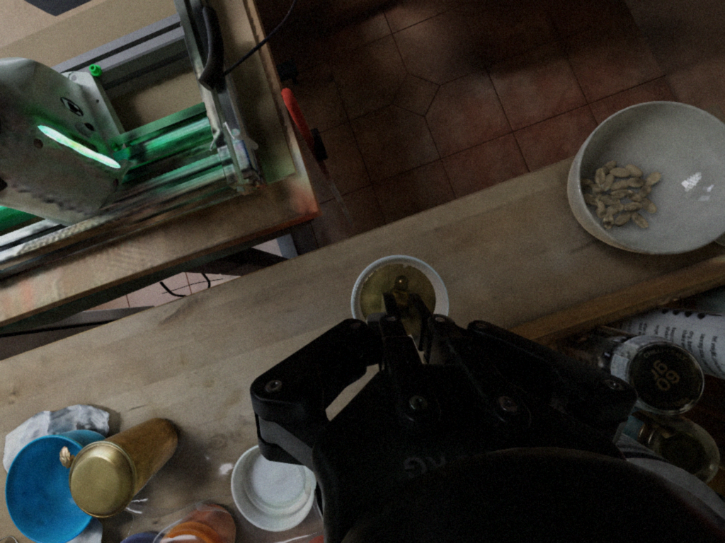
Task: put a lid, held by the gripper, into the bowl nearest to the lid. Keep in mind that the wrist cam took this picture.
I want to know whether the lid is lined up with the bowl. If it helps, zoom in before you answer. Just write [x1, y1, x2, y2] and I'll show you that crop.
[320, 190, 530, 400]
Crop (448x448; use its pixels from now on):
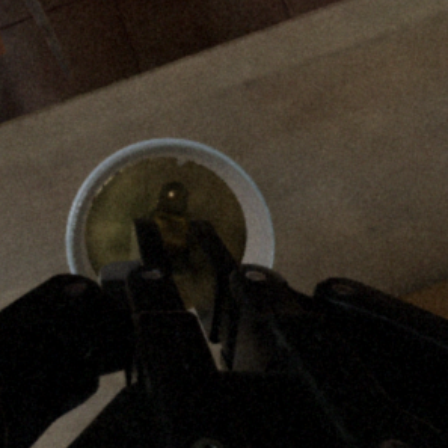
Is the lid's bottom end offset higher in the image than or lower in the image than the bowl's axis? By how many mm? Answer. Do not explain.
5 mm higher
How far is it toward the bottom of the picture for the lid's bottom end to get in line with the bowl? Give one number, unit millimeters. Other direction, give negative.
5
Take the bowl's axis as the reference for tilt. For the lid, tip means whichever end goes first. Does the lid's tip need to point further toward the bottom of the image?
Yes
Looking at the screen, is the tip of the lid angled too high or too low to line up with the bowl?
Too high
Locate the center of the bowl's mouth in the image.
(170, 243)
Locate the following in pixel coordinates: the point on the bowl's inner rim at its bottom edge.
(171, 344)
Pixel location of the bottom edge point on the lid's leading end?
(164, 311)
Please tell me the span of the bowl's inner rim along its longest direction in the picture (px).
200
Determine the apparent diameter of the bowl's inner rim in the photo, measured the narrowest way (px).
195
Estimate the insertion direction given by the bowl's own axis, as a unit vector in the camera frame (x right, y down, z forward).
[0.09, 0.06, 0.99]
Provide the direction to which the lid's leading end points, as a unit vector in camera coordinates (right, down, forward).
[0.08, -0.15, 0.99]
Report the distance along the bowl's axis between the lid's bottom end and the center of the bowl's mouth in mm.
Hard to tell when looking along the axis: about 21 to 45 mm. A side view would settle it.
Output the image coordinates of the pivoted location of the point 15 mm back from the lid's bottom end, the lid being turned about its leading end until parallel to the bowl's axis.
(166, 238)
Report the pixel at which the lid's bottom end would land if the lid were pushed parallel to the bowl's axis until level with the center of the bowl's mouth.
(161, 231)
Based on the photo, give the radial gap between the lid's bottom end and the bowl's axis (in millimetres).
6
